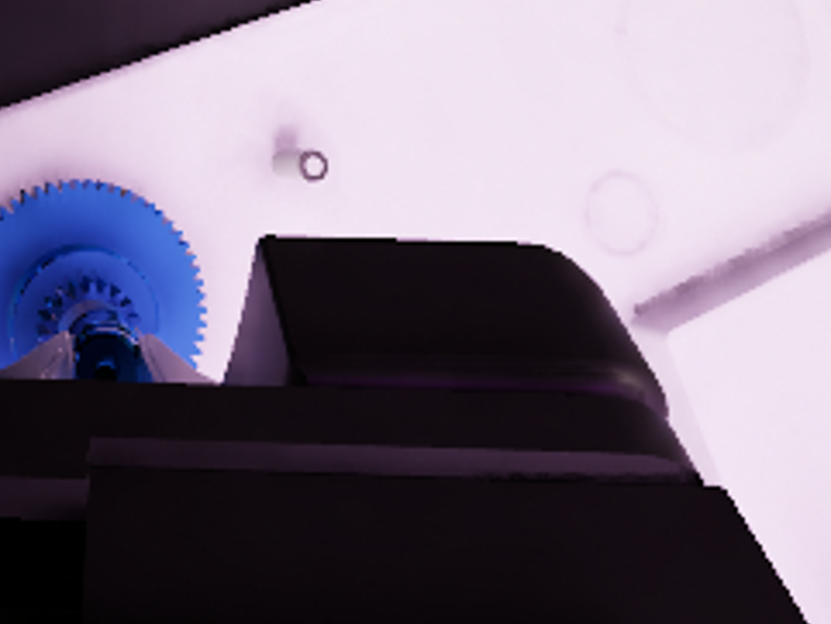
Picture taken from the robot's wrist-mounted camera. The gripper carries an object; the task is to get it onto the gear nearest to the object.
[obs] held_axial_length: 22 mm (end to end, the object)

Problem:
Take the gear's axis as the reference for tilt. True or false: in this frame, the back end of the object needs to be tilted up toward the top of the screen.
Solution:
False
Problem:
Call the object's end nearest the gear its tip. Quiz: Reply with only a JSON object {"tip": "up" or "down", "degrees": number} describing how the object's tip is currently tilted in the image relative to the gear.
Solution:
{"tip": "down", "degrees": 8}
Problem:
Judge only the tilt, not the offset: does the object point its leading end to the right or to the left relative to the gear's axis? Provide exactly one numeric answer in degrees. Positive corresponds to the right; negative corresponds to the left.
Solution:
12
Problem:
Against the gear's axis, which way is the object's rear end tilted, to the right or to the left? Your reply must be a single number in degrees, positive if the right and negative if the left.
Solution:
-12
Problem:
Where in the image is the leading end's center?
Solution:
x=107, y=361
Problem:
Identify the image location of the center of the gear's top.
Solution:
x=100, y=349
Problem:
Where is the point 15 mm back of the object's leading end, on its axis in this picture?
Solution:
x=105, y=371
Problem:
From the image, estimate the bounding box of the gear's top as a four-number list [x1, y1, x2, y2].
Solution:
[62, 308, 138, 390]
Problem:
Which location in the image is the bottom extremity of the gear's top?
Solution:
x=100, y=390
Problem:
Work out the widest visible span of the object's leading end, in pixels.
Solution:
83
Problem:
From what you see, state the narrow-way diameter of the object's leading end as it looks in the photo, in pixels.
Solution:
76
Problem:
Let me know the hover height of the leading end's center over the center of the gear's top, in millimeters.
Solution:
7.2
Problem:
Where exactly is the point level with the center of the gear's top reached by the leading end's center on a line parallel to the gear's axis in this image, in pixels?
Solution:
x=100, y=352
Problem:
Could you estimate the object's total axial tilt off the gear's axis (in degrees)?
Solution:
14
